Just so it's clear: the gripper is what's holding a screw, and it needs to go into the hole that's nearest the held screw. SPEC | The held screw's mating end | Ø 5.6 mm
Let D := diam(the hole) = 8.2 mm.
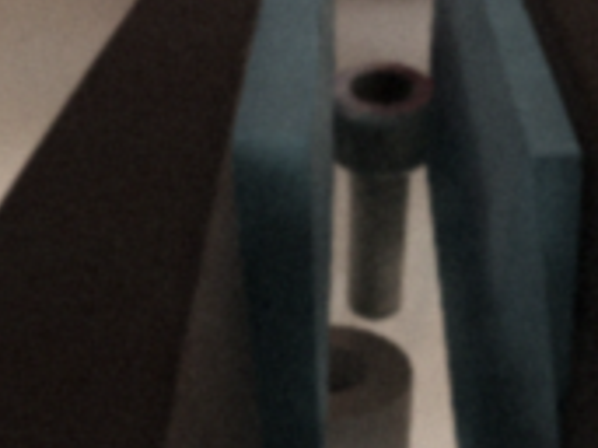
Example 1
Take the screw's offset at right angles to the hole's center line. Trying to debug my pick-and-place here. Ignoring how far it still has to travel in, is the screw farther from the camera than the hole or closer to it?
Farther

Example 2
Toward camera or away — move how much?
7.9 mm toward the camera.

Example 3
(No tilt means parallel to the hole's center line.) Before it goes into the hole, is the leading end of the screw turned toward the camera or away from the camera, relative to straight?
away

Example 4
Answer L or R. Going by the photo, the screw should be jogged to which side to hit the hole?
L

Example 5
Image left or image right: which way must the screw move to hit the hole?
Image left
